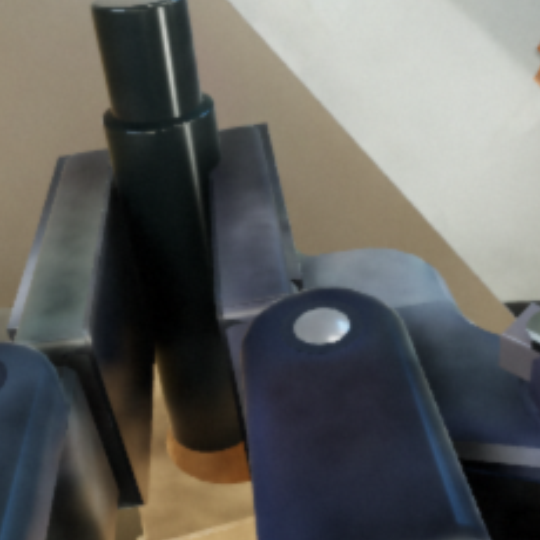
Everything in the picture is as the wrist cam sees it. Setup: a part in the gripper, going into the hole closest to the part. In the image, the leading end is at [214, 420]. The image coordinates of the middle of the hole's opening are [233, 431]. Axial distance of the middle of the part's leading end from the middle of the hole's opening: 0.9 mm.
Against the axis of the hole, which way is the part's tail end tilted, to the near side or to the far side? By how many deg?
Near side, 1°
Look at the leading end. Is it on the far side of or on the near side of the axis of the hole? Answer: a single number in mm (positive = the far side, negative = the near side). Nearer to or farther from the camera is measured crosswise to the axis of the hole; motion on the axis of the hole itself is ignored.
+1.7
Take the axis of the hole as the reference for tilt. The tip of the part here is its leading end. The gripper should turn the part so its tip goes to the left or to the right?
So the tip goes to the left.
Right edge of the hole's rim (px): [300, 421]
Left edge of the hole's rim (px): [165, 442]
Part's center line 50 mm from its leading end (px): [148, 57]
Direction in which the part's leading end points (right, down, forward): [0.11, 0.86, 0.49]
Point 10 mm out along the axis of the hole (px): [226, 372]
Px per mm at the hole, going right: 7.6
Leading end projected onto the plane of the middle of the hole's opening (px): [215, 425]
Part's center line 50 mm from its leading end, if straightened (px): [162, 53]
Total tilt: 2°
